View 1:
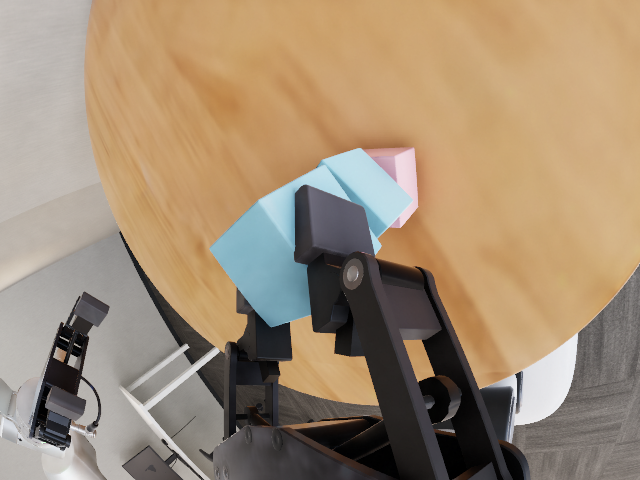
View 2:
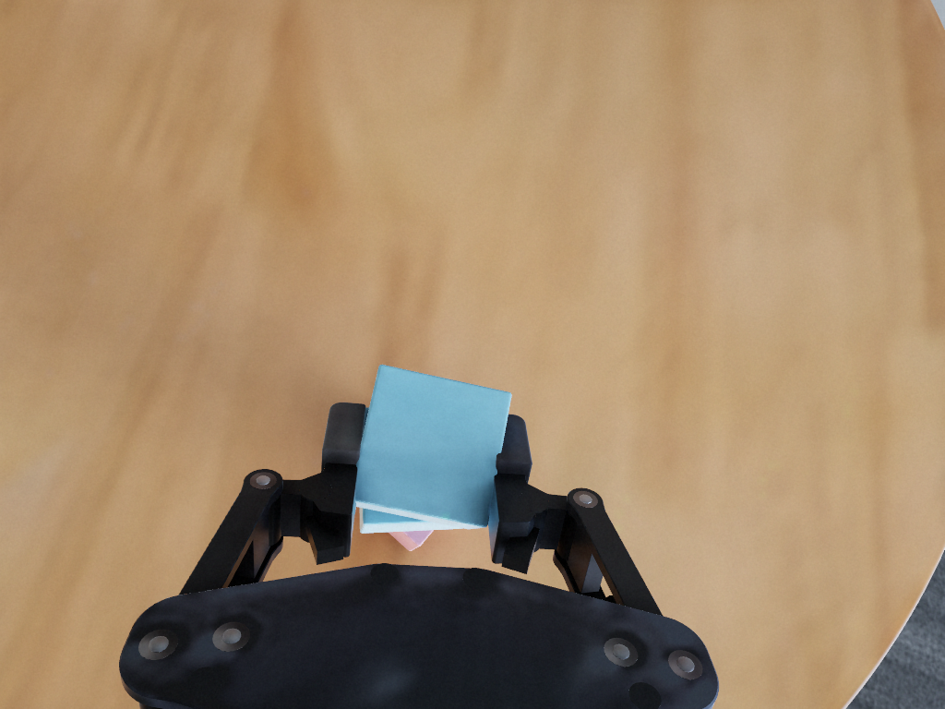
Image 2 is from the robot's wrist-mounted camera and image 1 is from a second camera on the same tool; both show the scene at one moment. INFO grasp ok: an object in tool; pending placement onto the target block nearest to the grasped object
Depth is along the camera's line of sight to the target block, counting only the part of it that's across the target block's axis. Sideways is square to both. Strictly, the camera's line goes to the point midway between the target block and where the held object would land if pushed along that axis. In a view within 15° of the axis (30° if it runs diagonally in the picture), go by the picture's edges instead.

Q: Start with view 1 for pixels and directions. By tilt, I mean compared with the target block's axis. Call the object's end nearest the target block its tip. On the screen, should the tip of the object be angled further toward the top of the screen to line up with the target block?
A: No
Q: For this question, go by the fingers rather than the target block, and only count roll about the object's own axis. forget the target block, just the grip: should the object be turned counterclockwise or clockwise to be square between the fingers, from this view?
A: counterclockwise
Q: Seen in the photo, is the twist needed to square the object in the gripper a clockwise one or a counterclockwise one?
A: It's a counterclockwise twist.
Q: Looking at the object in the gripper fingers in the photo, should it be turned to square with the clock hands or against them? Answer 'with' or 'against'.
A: against
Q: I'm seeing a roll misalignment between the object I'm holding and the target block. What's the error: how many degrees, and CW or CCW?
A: 14° CW
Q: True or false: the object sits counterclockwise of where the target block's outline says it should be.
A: False.
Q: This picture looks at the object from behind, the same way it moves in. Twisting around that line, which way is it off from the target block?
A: Clockwise.
